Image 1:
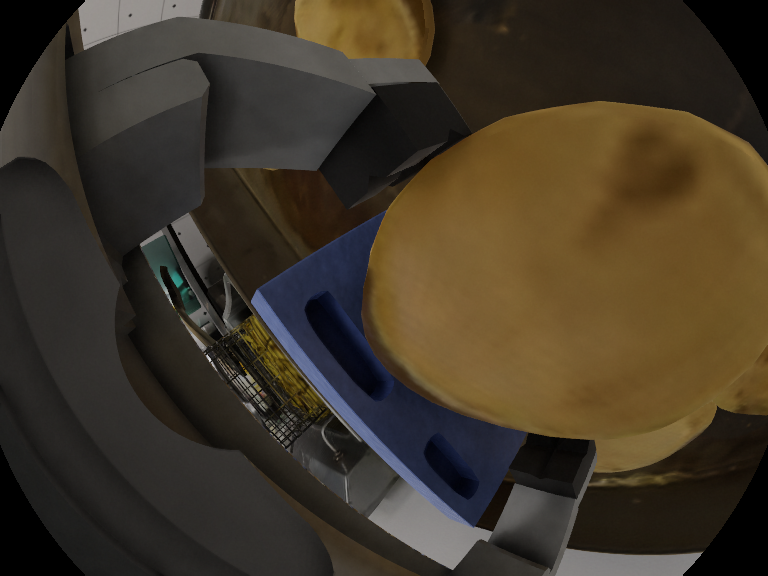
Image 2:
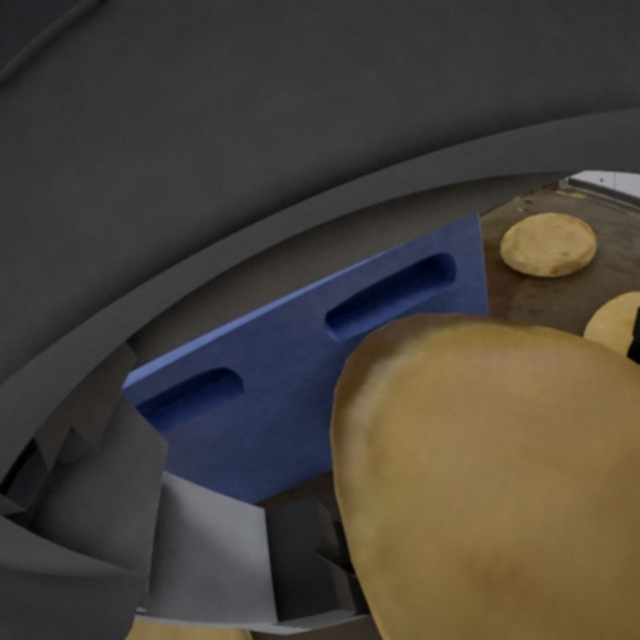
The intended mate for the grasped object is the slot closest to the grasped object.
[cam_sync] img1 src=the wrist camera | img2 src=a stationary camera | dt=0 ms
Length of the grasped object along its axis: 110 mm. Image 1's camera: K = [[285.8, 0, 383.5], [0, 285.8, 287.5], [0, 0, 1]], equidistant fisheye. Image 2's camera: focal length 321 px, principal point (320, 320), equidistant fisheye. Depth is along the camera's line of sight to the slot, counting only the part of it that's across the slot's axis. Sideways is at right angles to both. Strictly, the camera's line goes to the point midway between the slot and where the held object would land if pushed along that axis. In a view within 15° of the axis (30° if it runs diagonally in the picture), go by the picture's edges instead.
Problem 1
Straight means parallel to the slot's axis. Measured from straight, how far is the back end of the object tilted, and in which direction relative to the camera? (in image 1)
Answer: 5°, toward the camera
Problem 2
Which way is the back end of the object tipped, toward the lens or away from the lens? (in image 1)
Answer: Toward the lens
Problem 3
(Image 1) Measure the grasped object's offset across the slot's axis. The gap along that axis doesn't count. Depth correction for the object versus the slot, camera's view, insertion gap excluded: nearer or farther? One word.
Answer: nearer
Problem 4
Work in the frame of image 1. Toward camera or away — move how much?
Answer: 10 mm toward the camera.
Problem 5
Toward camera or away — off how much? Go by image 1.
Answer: 10 mm away from the camera.
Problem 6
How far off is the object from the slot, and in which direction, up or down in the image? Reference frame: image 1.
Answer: 5 mm down
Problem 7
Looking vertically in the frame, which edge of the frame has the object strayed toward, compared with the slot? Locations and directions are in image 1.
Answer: The bottom edge
